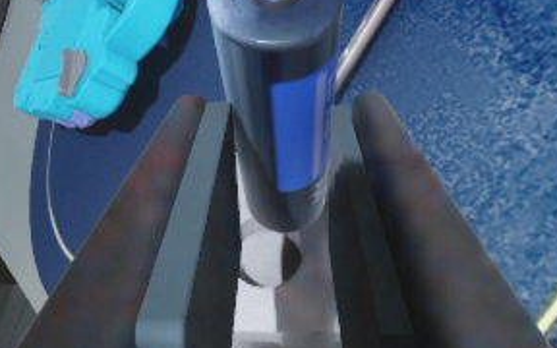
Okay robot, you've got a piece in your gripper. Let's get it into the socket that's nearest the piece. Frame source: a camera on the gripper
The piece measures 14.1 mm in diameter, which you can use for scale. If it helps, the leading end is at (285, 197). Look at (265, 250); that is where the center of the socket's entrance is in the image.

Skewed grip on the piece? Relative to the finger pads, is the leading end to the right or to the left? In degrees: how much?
1° right

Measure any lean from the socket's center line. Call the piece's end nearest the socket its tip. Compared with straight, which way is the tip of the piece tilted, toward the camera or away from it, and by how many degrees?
Toward the camera, 4°

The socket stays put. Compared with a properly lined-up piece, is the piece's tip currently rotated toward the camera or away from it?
The tip is rotated 4° toward the camera.

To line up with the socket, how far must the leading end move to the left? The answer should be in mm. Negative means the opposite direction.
5
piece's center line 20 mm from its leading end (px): (282, 138)
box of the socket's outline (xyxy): [227, 215, 302, 287]
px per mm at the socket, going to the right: 4.3
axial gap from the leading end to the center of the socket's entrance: 33 mm
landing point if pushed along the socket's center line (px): (288, 250)
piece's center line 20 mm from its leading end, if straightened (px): (282, 147)
